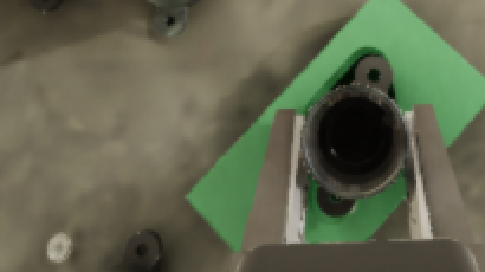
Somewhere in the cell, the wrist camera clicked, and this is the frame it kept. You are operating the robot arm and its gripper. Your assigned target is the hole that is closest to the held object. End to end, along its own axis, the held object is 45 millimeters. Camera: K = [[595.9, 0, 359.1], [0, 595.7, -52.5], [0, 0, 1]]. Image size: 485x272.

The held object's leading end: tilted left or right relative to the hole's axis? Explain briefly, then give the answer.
Leading end at [355, 133]
30 mm back along its center line: [355, 137]
If it were straight, that would be at [346, 140]
The difference has a component of 8.5 px right
At about 4.58 px/mm, that's 8.5 / 4.58 = 1.9 mm
Its back end leans asin(1.9 / 30) = 4° that way, so its leading end points left
So: left
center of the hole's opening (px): [350, 132]
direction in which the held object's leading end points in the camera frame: [0.00, 0.27, 0.96]
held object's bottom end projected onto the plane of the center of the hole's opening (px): [356, 133]
